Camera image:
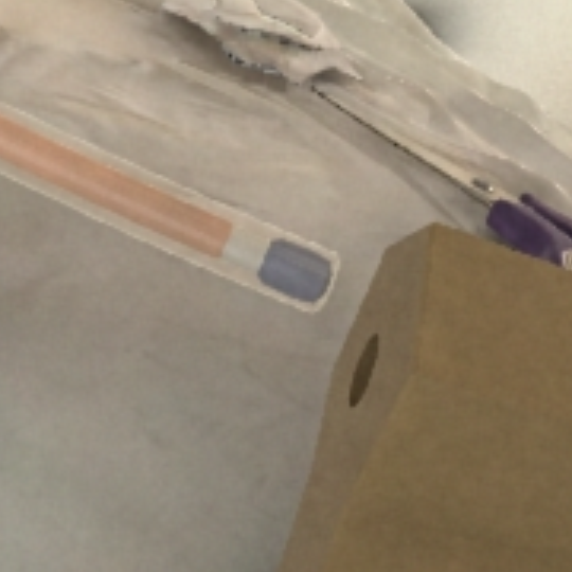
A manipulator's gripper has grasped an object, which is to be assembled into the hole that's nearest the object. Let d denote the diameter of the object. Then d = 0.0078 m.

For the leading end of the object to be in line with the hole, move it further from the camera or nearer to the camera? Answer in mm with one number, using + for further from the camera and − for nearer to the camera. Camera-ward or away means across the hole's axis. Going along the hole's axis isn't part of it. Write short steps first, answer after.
Leading end at (328, 285), hole at (363, 370)
Gap along the axis ≈ 8.2 mm
Pushed straight in, it lands at (392, 307)
Its miss has a component of 7.0 px nearer to the camera
Scale that way ≈ 1.8 px/mm
Offset = 7.0 / 1.8 = 3.9 mm
Answer: 3.9
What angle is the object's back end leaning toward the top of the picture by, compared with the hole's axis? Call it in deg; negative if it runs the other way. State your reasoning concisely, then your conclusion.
Leading end at (328, 285)
30 mm back along its center line: (96, 183)
If it were straight, that would be at (92, 195)
The difference has a component of 12.5 px toward the top of the picture
At about 8.43 px/mm, that's 12.5 / 8.43 = 1.5 mm
Its back end leans asin(1.5 / 30) = 3° that way, so its leading end points toward the bottom of the picture
Answer: 3
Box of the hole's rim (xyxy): [349, 333, 379, 407]
